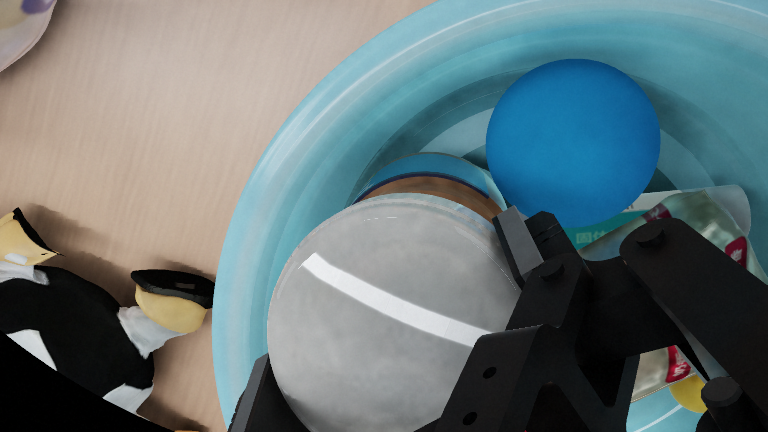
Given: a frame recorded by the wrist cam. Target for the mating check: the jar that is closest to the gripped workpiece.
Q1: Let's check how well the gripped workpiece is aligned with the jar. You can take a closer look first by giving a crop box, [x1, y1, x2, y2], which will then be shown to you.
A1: [220, 52, 600, 432]
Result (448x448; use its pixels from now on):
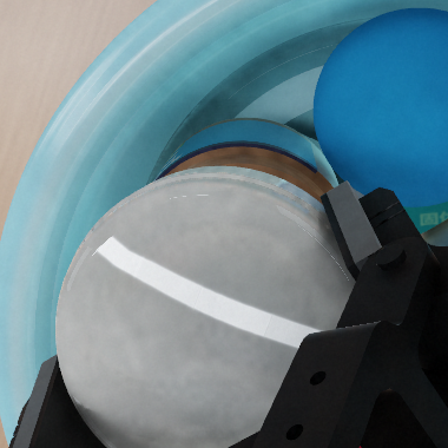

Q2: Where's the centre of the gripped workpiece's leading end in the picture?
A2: (222, 313)

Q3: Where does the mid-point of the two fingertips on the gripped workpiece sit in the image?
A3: (213, 303)

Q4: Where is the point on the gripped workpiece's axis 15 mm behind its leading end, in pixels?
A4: (213, 333)

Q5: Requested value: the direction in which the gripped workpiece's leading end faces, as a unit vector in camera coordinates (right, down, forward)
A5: [0.17, -0.14, 0.98]

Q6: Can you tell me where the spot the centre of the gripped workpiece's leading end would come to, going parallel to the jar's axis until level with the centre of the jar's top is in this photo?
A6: (231, 261)

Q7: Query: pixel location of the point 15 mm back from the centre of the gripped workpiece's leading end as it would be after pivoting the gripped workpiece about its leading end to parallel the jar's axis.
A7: (217, 340)

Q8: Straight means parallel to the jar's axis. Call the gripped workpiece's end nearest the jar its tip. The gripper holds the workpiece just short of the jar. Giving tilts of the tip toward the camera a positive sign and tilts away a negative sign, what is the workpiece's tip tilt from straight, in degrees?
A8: -6°

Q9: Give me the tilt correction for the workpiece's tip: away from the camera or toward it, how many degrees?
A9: Toward the camera, 6°

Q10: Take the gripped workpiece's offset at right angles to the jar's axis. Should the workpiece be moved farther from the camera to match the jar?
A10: Yes

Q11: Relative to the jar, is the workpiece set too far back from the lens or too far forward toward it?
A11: Too far forward toward the lens, 2.3 mm.

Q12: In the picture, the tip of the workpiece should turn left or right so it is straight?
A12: left

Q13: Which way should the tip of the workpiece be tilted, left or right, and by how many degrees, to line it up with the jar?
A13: Left, 5 degrees

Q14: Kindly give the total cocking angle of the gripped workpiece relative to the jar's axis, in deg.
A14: 7
